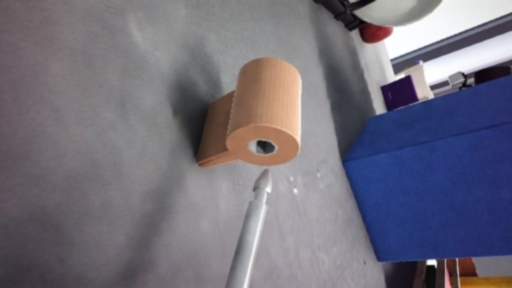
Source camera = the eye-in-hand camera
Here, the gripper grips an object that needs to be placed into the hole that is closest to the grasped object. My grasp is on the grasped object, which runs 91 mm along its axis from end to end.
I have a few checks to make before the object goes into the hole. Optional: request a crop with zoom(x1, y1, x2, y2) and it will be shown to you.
zoom(220, 100, 360, 240)
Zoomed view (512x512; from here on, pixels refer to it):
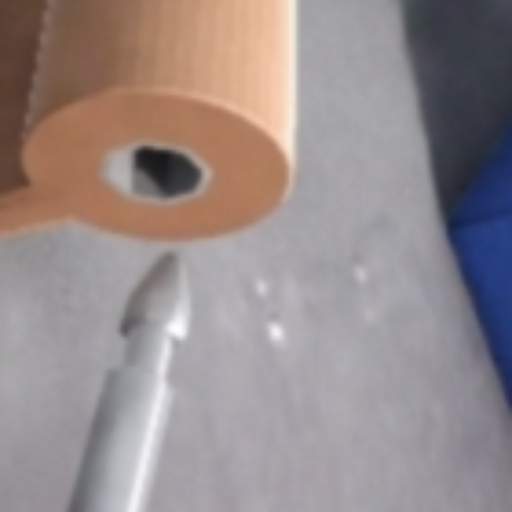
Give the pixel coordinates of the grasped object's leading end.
[171, 258]
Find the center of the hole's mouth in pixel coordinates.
[155, 174]
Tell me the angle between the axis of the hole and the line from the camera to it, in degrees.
57°
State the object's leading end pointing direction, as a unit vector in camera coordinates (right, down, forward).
[0.22, -0.70, 0.68]
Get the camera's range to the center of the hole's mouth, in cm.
13.0 cm
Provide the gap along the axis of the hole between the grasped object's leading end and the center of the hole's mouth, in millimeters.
10.0 mm
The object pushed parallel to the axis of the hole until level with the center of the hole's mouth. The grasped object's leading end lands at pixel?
[177, 184]
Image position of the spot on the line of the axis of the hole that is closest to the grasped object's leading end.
[148, 248]
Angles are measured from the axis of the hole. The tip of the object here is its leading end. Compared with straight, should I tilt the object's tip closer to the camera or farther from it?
Closer to the camera.
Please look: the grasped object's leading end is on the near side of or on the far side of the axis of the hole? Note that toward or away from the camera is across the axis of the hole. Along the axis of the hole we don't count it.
far side
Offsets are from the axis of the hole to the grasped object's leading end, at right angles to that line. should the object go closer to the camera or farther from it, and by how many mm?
closer to the camera, 1.7 mm
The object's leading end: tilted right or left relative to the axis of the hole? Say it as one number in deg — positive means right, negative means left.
8
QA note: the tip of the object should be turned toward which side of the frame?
Left
